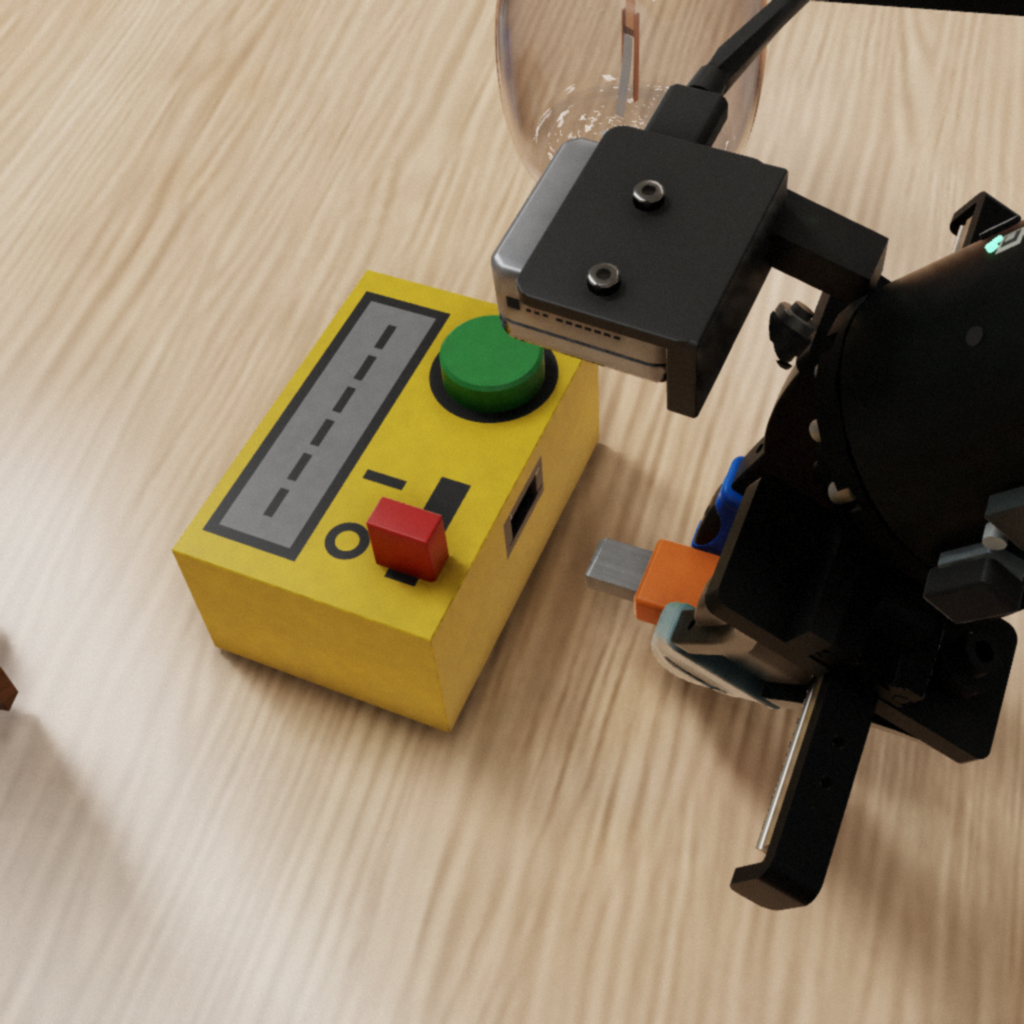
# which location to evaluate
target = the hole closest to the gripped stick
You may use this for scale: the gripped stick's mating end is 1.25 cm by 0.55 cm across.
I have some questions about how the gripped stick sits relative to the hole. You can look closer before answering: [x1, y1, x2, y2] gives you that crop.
[420, 320, 780, 680]
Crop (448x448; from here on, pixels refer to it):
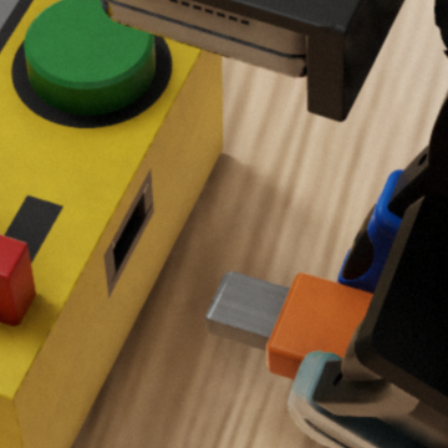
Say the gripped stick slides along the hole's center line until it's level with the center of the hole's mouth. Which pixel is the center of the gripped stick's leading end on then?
(114, 268)
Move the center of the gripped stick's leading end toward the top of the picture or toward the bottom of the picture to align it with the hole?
Up
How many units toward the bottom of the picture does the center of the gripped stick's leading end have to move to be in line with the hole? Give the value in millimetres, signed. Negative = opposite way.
-7.9
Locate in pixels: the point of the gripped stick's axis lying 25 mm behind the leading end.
(334, 336)
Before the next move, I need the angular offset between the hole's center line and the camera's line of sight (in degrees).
74 degrees
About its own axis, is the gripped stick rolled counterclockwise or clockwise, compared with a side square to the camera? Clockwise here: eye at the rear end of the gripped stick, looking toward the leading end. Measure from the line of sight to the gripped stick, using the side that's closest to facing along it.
Clockwise
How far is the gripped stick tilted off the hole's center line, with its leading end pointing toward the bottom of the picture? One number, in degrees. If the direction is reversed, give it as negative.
1
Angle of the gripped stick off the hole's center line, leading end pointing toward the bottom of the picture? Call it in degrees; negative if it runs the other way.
1
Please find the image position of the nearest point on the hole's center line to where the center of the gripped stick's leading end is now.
(229, 264)
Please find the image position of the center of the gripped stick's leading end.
(214, 300)
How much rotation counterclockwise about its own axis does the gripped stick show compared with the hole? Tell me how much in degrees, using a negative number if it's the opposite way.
3
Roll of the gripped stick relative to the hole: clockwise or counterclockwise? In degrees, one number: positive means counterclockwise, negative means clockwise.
3
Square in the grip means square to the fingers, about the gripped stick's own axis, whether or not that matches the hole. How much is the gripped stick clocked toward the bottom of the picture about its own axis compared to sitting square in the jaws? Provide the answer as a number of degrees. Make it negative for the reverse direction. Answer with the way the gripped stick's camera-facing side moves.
-1
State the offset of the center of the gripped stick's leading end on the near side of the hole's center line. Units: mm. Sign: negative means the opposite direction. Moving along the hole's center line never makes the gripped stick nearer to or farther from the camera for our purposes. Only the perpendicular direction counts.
3.0
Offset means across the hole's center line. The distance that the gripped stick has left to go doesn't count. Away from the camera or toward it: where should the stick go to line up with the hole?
Away from it
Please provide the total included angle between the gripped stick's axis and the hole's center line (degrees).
1 degree
